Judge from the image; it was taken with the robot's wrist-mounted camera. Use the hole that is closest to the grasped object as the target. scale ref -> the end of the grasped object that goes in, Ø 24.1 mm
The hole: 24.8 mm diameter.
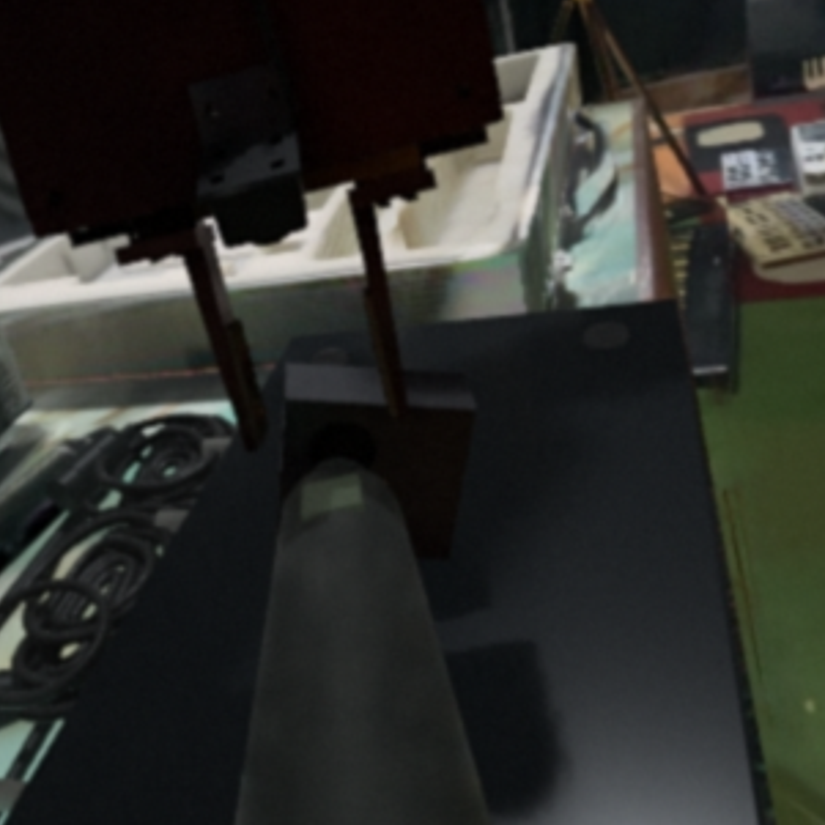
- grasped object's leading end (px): [339, 488]
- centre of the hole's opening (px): [341, 452]
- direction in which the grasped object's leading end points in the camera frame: [0.04, -0.20, 0.98]
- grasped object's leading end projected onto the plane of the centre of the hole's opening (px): [336, 458]
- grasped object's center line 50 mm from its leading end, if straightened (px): [347, 588]
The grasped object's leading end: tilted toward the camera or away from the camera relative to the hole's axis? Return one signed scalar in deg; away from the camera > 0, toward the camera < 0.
16
